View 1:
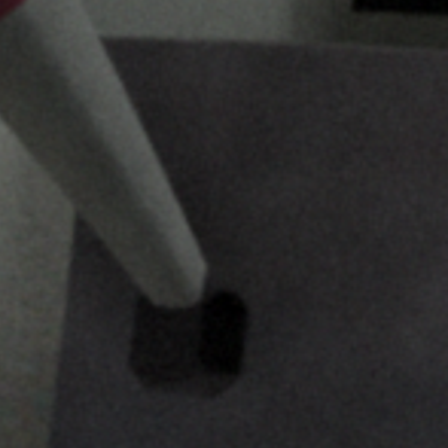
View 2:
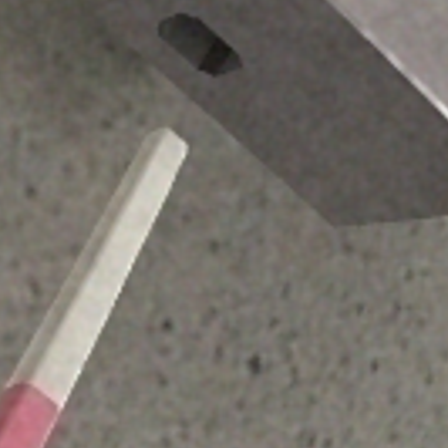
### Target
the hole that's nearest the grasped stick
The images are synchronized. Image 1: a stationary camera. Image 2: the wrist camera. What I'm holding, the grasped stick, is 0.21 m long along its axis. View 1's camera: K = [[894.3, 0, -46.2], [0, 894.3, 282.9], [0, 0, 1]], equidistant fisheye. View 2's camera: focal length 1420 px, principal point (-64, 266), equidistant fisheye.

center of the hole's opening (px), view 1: (187, 337)
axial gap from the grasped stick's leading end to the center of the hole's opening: 14.7 mm
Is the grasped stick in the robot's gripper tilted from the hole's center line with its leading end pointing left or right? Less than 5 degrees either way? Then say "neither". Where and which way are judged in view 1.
neither
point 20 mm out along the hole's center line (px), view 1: (130, 339)
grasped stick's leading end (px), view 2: (169, 138)
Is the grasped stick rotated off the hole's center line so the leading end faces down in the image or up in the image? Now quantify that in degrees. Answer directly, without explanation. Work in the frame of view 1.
down, 16 degrees
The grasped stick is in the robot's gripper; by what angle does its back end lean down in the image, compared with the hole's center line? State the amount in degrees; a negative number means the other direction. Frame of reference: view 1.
-16
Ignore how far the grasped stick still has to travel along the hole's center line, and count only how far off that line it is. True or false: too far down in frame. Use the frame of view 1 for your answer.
False
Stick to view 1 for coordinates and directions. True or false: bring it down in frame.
True
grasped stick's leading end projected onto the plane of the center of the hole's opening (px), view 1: (211, 290)
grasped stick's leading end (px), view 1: (177, 282)
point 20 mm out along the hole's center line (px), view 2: (118, 166)
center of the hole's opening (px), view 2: (198, 45)
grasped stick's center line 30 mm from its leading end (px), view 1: (54, 88)
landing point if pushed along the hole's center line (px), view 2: (227, 48)
